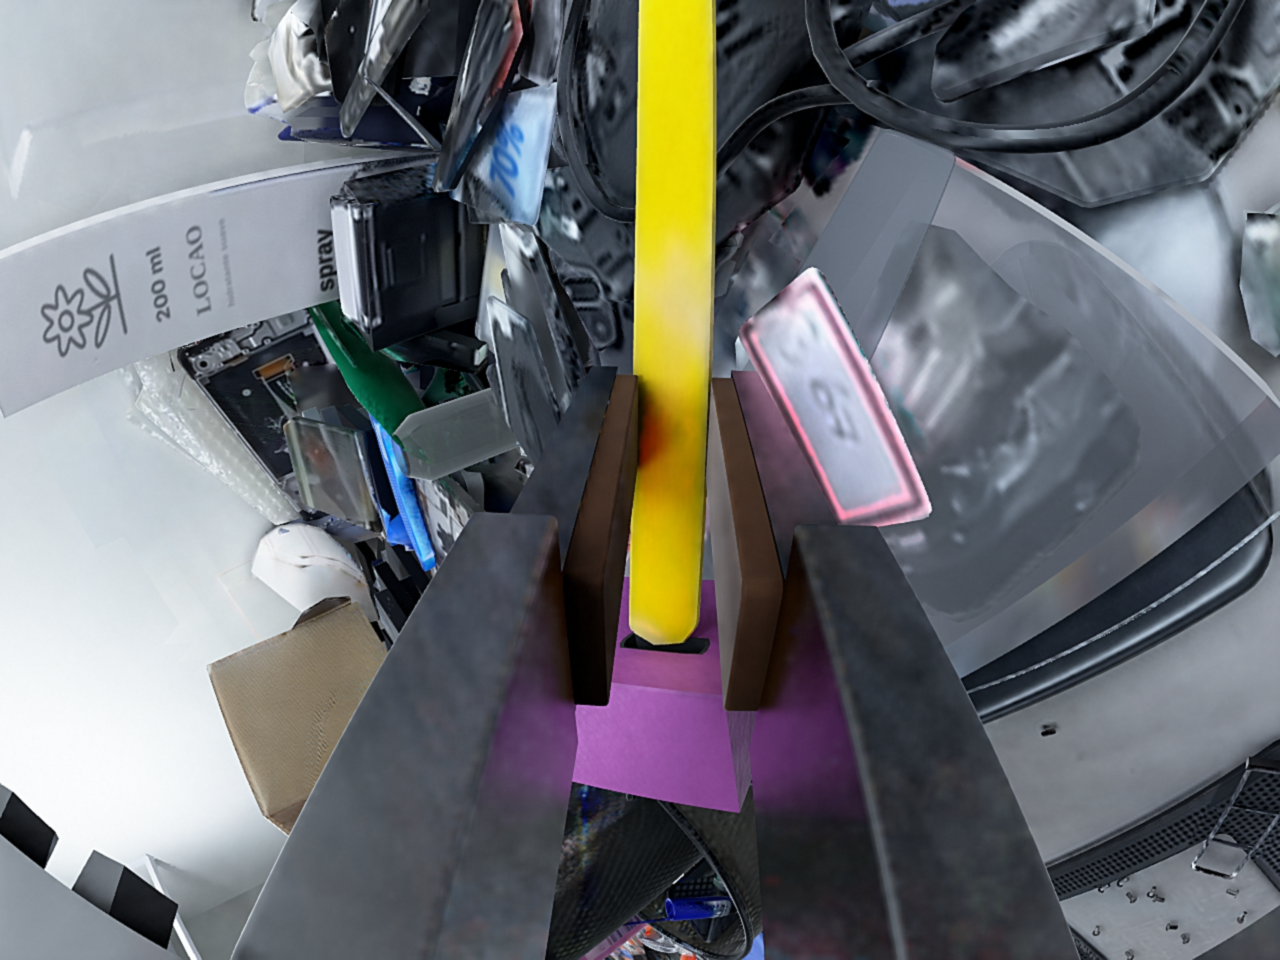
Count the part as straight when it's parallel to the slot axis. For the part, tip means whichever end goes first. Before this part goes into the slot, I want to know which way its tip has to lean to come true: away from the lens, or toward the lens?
Toward the lens

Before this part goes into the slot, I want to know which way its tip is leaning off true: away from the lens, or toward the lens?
Away from the lens

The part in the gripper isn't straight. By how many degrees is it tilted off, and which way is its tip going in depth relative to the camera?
5°, tip away from the camera

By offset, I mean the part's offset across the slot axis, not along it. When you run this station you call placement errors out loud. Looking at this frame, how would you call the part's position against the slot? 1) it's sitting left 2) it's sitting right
1

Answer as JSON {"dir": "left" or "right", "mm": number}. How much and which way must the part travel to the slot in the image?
{"dir": "right", "mm": 1}

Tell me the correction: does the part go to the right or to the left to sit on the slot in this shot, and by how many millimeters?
To the right, 1 millimeter

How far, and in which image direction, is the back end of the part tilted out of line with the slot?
10° to the right

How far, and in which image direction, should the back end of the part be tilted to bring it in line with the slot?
10° to the left

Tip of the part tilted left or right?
Left

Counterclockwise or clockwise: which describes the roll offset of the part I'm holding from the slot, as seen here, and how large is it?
Counterclockwise, 8°.

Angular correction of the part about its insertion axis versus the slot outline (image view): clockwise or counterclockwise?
clockwise

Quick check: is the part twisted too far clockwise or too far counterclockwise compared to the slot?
counterclockwise
